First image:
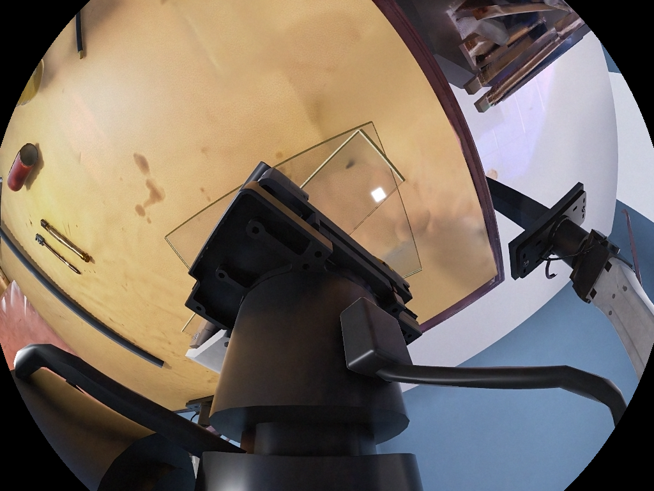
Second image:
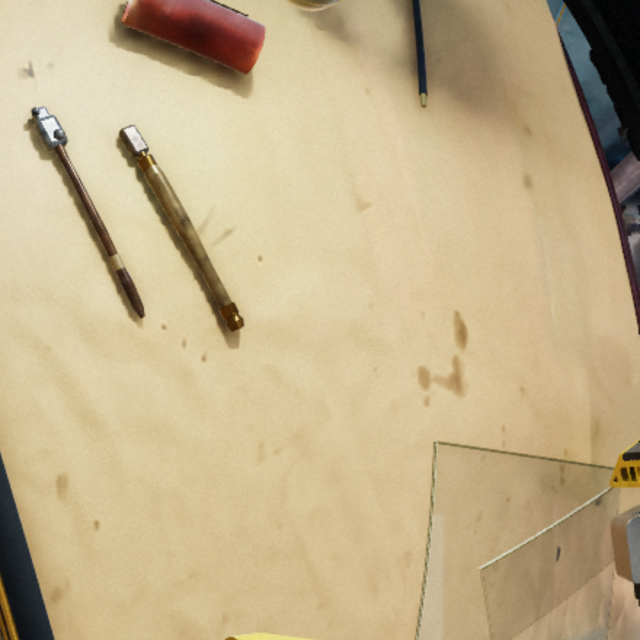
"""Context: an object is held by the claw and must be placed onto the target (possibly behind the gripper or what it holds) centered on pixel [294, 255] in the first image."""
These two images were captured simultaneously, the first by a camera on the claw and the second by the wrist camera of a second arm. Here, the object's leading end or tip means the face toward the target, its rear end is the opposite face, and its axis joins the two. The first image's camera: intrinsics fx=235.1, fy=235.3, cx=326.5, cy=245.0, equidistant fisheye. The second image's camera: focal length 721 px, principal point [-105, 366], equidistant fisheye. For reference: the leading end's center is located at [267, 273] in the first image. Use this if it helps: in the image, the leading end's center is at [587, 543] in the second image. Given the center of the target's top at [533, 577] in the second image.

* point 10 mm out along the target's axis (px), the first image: [294, 260]
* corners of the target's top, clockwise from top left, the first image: [163, 236], [372, 120], [422, 269], [251, 336]
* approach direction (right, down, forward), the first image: [-0.07, -0.49, 0.87]
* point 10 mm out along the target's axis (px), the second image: [542, 577]
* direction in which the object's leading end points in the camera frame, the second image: [-0.04, 0.23, 0.97]
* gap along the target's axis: 60 mm
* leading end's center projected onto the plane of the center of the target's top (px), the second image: [531, 543]
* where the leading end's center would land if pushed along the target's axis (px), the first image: [275, 239]
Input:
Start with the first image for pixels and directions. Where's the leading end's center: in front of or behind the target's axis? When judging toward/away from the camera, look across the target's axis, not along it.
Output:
in front
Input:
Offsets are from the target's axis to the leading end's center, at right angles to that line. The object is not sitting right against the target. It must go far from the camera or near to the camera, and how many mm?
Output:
Far from the camera, by 15 mm.
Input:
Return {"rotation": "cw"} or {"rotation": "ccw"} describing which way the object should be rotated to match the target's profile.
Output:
{"rotation": "cw"}
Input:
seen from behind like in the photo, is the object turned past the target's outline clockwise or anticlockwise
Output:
anticlockwise
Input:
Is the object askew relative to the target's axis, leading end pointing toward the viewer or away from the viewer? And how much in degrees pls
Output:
away, 3.8°
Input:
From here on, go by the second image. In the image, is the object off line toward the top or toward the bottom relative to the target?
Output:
Toward the top
